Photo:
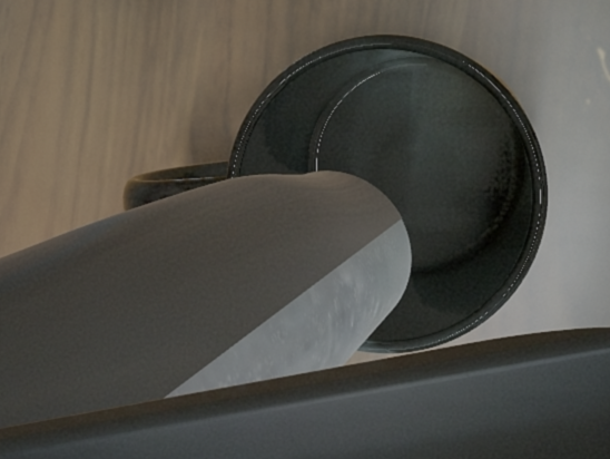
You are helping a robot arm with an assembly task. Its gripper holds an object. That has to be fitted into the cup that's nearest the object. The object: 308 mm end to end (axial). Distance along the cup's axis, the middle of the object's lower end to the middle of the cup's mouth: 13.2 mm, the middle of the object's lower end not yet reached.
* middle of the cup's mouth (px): (376, 201)
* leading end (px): (330, 252)
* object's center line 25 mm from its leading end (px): (298, 274)
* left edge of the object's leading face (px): (254, 245)
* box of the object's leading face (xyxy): [254, 170, 412, 332]
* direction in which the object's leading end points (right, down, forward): [0.40, -0.21, 0.89]
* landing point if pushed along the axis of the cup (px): (339, 243)
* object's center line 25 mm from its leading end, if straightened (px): (309, 273)

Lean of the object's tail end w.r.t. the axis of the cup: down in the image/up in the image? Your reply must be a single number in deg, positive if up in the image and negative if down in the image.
-0.9

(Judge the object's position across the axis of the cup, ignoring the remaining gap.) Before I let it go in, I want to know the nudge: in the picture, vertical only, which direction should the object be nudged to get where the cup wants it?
Up

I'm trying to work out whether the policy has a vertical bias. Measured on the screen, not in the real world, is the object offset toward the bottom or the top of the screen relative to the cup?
Bottom

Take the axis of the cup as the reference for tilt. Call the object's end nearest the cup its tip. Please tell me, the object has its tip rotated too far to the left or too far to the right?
Too far to the right.

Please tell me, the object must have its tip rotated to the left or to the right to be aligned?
To the left.
